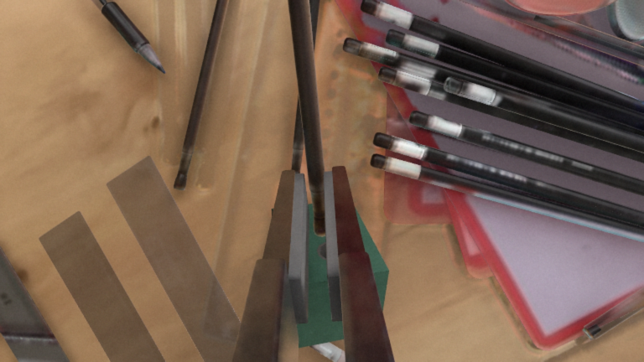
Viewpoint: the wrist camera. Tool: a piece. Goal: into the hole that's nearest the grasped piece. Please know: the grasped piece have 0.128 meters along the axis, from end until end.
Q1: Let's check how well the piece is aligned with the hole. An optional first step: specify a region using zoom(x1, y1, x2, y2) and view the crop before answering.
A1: zoom(240, 150, 420, 330)
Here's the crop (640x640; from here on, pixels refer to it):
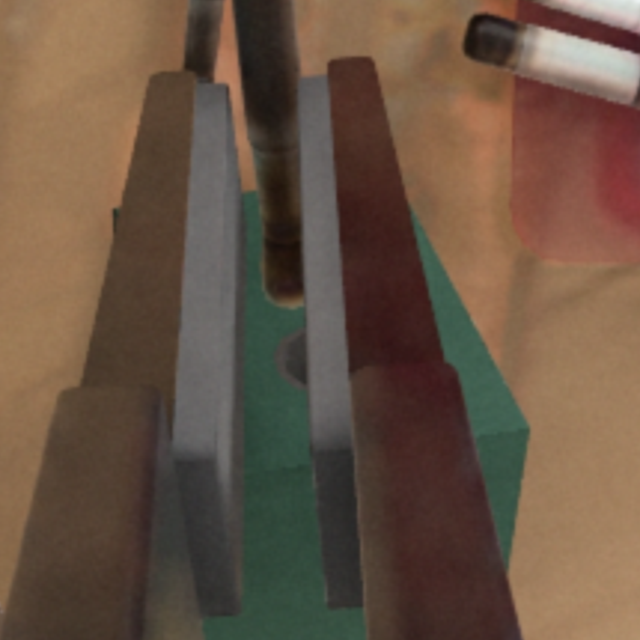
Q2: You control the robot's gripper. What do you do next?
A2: Tilt the piece's rear end 6 degrees right, pivoting on its leading end. Move the piece 3.8 mm right and 6.3 mm away from the camera. Then push it straight in.
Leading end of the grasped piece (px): (292, 289)
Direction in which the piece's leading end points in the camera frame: [0.08, 0.83, 0.55]
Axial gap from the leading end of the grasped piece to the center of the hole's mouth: 14.7 mm
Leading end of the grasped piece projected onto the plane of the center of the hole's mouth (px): (288, 396)
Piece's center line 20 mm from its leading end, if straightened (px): (299, 123)
